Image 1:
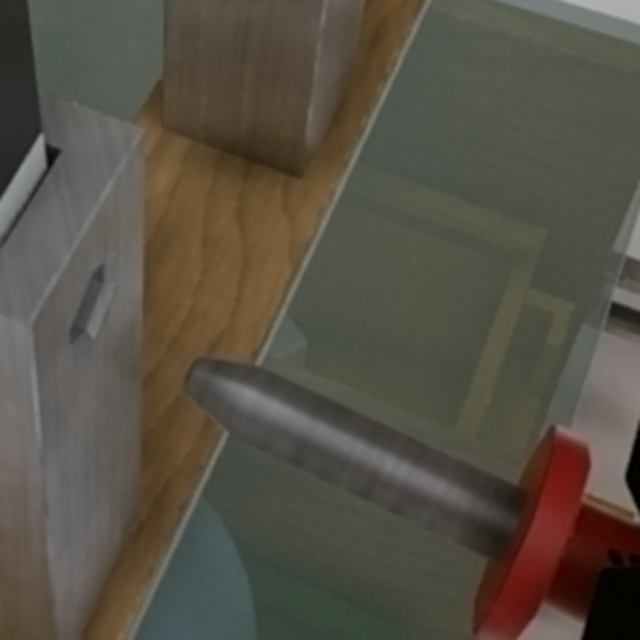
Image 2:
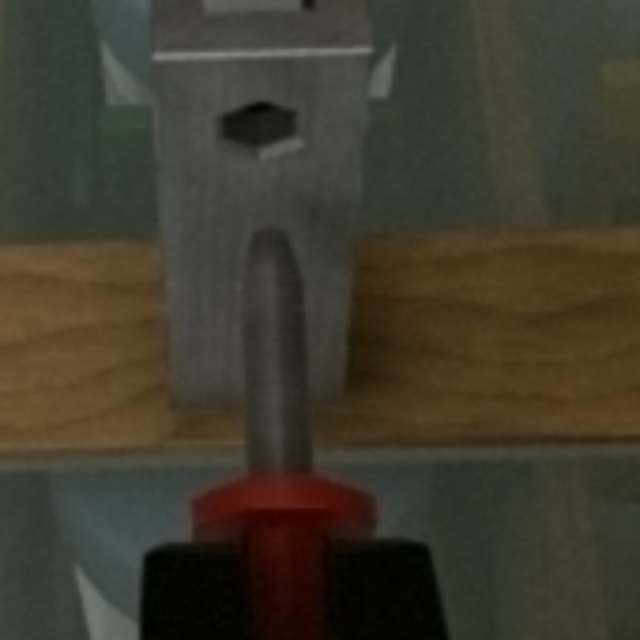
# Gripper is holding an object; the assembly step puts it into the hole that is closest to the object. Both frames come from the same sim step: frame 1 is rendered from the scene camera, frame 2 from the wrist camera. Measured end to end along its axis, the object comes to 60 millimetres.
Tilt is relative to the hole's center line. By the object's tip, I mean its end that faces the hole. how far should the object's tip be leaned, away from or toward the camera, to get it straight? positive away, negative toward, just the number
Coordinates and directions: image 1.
+4.4°
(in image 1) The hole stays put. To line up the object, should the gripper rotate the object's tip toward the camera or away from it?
Rotate the tip 4.4° away from the camera.
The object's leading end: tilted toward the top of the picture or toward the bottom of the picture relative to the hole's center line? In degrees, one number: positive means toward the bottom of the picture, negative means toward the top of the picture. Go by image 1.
-2.6
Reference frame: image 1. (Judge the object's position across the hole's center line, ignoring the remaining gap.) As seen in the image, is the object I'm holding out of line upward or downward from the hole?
downward
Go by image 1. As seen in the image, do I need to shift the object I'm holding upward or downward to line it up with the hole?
upward
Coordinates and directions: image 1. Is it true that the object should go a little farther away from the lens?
No
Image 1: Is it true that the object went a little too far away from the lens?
Yes
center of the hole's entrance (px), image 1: [92, 306]
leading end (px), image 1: [189, 373]
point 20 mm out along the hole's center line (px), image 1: [329, 404]
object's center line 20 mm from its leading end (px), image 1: [424, 484]
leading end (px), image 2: [268, 233]
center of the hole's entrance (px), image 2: [260, 130]
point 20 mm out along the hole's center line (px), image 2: [270, 314]
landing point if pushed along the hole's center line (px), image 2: [264, 160]
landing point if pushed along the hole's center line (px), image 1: [96, 334]
